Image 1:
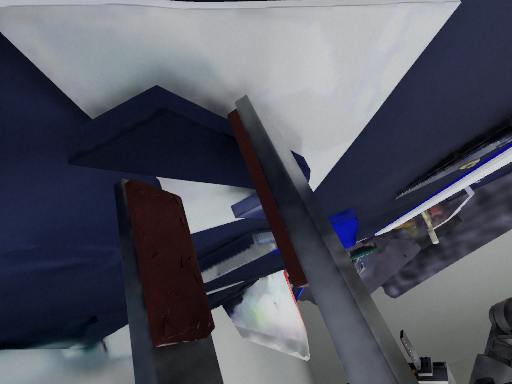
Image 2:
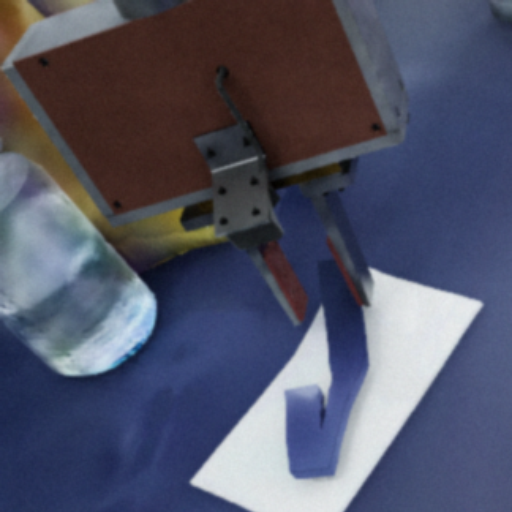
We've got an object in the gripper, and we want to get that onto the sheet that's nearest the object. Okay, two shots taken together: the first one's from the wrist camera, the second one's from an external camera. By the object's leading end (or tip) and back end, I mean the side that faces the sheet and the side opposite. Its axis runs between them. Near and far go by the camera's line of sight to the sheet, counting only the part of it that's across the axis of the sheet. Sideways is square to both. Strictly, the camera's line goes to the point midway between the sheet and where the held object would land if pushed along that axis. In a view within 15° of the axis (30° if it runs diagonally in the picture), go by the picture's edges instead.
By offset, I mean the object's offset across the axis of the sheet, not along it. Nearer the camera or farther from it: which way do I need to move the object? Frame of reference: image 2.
Nearer the camera.
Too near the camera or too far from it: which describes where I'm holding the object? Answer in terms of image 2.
Too far from it.
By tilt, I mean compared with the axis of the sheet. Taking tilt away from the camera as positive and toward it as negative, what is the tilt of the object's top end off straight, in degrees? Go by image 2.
-3°
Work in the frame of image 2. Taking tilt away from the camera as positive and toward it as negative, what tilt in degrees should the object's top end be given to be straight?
+3°
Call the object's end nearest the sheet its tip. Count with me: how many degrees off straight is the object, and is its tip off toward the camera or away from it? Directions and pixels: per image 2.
3 degrees, away from the camera.
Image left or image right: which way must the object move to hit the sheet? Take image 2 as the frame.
Image left
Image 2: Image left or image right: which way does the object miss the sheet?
Image right
